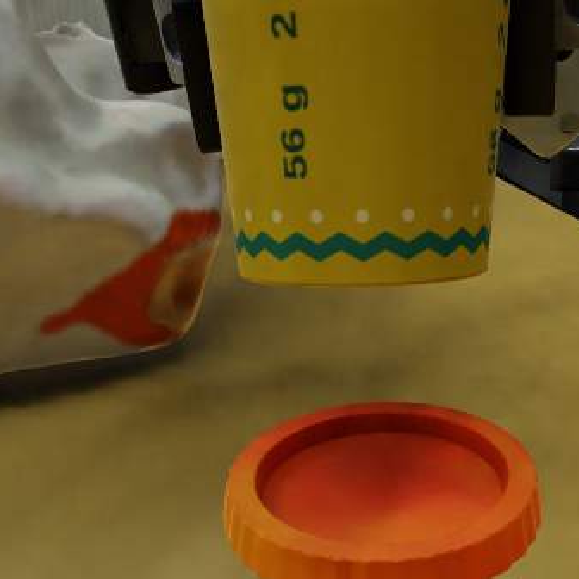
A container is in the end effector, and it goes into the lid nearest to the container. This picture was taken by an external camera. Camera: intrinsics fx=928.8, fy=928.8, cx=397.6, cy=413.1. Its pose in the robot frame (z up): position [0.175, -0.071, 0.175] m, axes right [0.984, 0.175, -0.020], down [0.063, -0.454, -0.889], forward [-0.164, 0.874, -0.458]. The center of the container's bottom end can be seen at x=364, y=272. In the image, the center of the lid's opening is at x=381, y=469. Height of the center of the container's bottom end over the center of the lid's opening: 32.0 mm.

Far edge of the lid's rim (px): x=379, y=411
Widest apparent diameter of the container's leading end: 248 px
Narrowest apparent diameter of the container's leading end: 27 px
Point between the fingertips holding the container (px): x=364, y=64
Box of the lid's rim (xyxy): [258, 412, 507, 541]
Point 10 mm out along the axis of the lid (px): x=380, y=412
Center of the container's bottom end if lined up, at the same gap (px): x=375, y=272
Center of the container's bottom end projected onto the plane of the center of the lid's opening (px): x=371, y=469

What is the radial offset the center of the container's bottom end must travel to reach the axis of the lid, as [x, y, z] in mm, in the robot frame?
[1.6, 0.2, 0.0]

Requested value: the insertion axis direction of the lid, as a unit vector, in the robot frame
[0.00, 0.00, -1.00]

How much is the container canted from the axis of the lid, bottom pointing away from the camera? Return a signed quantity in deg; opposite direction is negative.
-12

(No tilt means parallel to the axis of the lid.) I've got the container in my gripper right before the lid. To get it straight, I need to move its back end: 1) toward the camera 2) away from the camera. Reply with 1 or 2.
1

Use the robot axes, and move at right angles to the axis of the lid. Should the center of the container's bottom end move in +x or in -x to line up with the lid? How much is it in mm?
+x, 2 mm

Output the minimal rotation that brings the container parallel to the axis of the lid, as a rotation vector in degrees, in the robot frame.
[12, 2, 0]
